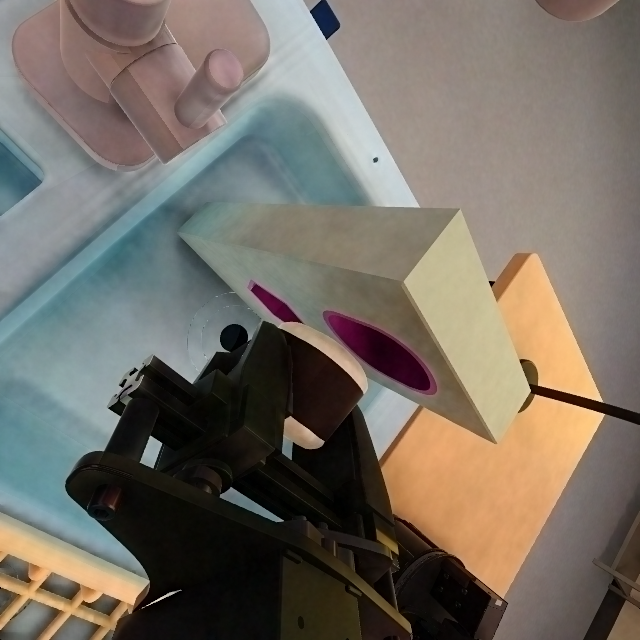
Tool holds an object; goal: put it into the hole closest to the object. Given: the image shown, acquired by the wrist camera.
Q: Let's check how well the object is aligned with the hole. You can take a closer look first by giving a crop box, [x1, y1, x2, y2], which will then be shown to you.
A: [240, 180, 490, 430]
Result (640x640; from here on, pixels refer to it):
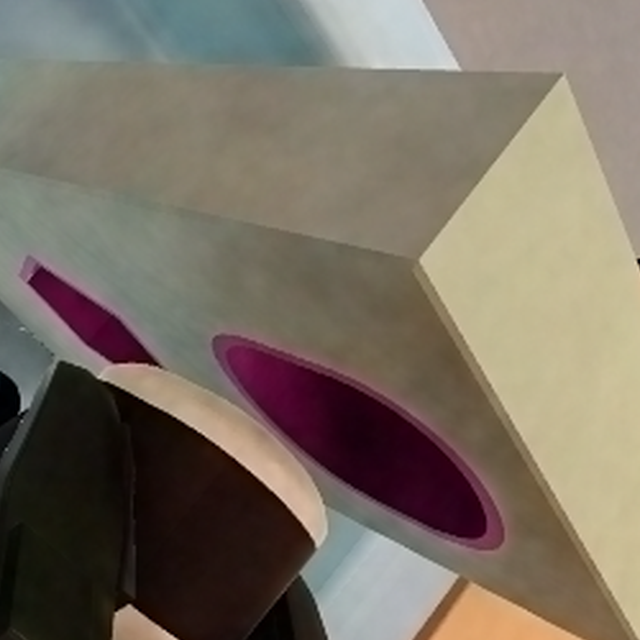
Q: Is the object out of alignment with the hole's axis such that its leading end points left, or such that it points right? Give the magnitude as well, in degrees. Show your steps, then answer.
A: Leading end at (233, 426)
20 mm back along its center line: (143, 541)
If it were straight, that would be at (142, 540)
The difference has a component of 1.4 px right
At about 7.46 px/mm, that's 1.4 / 7.46 = 0.2 mm
Its tail end leans asin(0.2 / 20) = 1° that way, so its leading end points left
Answer: Left, 1 degree
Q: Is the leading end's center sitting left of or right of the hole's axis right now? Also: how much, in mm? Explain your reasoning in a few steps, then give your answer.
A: Leading end at (233, 426), hole at (354, 443)
Gap along the axis ≈ 8.3 mm
Pushed straight in, it lands at (269, 381)
Its miss has a component of 104.6 px left
Scale that way ≈ 7.22 px/mm
Offset = 104.6 / 7.22 = 14.5 mm
Answer: Left, 14.5 mm
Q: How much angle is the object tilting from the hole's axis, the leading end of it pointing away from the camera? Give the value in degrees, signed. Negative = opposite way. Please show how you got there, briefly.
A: If it were straight, the object would be seen about 78° from end-on
It's seen about 79° from end-on
Its tail end leans 79 - 78 = 1° away from the camera, so its leading end points toward the camera
Answer: -1
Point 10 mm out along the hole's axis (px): (311, 500)
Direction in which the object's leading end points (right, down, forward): [0.61, -0.76, 0.23]
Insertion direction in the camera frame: [0.62, -0.75, 0.24]
